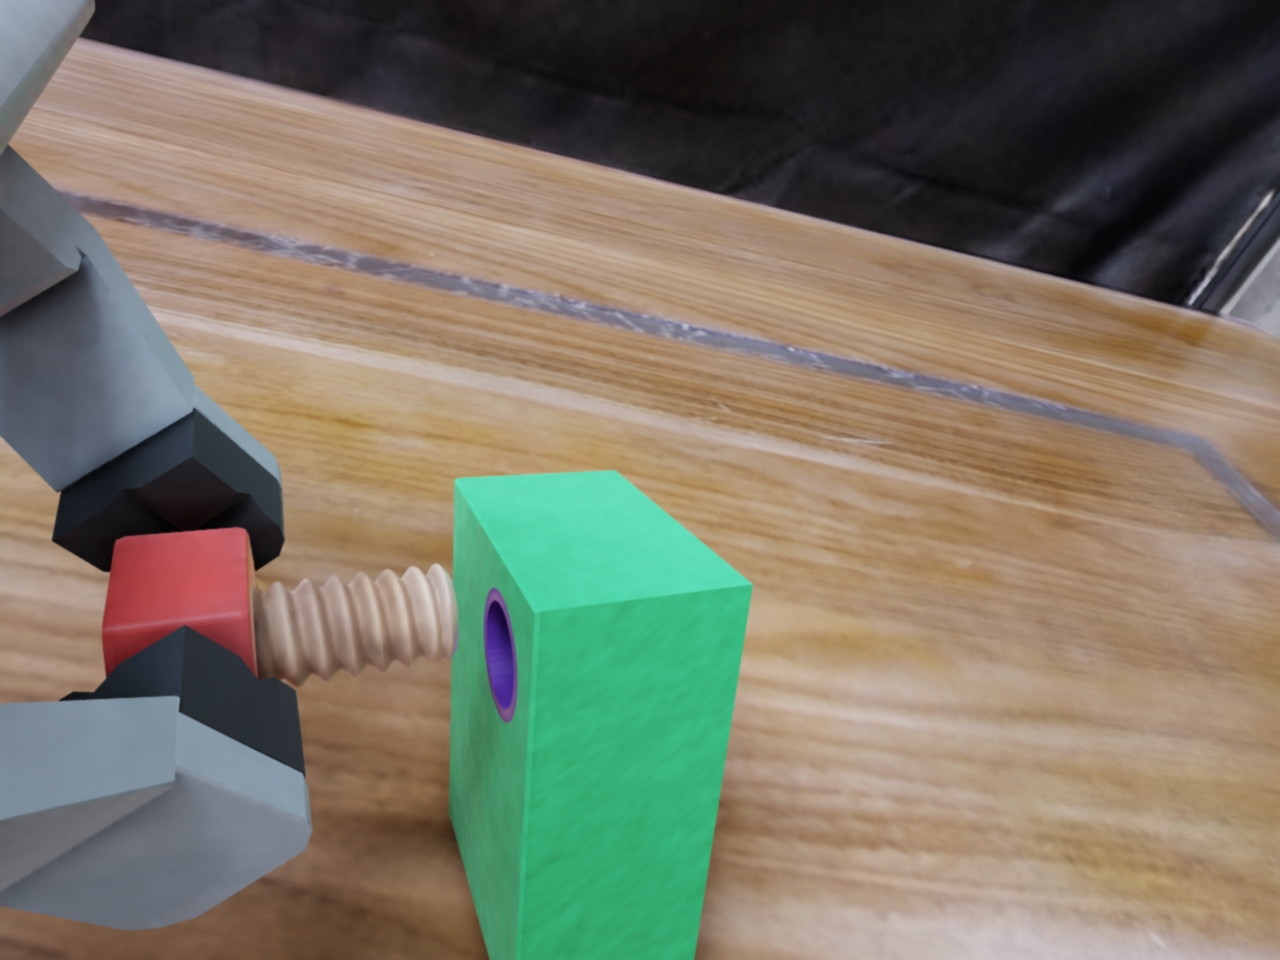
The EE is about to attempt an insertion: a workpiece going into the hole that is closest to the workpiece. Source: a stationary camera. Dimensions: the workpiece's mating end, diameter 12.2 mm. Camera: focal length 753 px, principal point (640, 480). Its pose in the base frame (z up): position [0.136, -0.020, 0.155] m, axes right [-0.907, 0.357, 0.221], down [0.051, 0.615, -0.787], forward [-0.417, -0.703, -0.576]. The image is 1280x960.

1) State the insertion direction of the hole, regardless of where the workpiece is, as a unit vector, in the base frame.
[-1.00, 0.00, 0.00]
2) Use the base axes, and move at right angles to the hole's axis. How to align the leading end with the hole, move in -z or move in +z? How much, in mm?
-z, 10.0 mm
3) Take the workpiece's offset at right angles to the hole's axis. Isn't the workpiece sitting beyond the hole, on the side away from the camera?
No
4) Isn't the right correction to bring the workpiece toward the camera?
No
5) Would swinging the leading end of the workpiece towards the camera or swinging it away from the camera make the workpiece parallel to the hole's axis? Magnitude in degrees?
Towards, 1°
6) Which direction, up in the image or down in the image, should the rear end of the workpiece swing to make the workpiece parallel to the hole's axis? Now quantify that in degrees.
Up, 1°
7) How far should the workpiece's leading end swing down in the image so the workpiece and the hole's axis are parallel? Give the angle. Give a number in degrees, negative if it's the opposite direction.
1
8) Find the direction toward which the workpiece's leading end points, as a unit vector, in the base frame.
[-1.00, -0.03, 0.00]
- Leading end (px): (449, 611)
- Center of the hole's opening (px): (499, 654)
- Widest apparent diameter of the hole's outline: 110 px
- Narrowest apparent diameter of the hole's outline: 25 px
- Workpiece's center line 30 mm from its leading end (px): (166, 651)
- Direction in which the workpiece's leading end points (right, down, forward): [0.90, -0.07, 0.44]
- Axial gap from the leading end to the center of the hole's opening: 7.4 mm
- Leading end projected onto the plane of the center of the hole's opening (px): (508, 604)
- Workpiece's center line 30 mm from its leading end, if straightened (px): (167, 646)
